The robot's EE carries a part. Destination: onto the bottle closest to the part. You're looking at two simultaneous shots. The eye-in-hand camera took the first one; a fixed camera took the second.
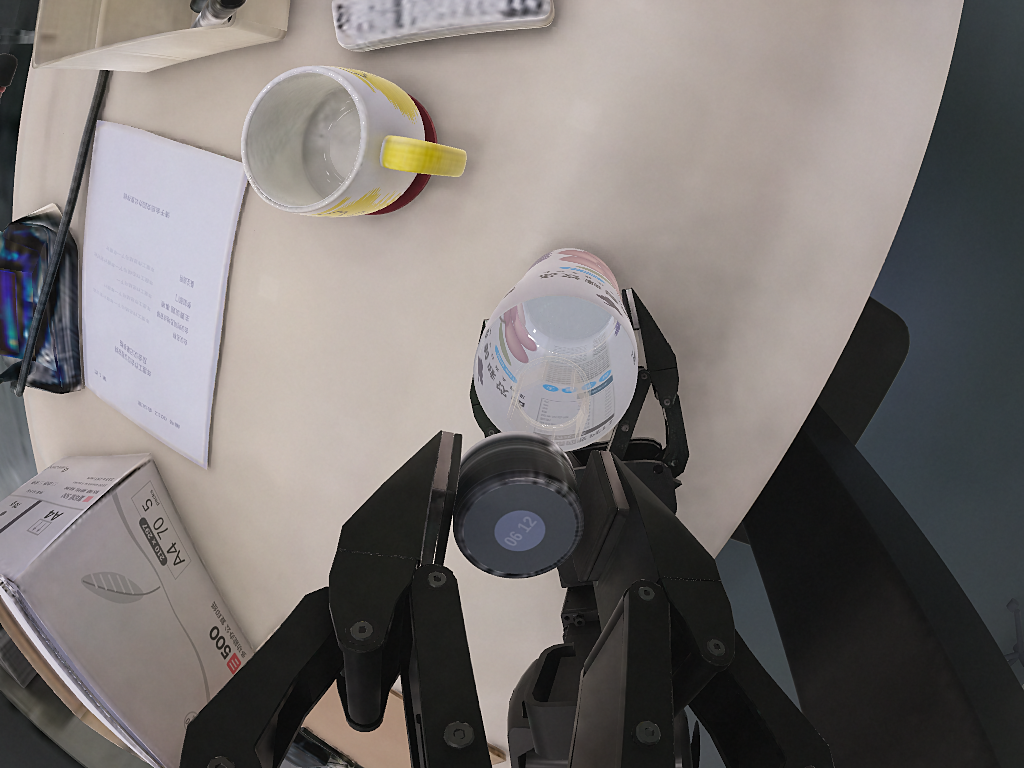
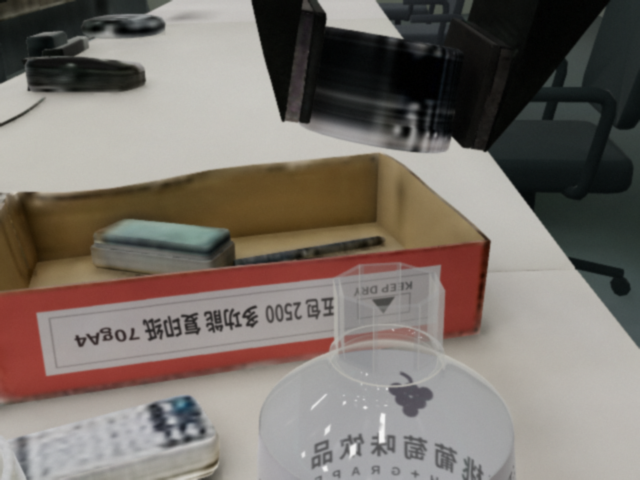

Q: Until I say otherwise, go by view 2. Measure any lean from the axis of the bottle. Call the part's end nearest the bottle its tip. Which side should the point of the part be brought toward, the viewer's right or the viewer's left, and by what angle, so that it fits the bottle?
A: The viewer's right, 10°

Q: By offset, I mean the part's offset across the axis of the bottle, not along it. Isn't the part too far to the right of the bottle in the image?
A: No

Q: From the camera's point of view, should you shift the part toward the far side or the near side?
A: The far side

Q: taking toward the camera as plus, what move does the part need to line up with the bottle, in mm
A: -5 mm

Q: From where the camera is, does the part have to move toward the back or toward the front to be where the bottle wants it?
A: back

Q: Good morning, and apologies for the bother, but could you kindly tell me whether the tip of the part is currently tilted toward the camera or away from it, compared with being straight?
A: Toward
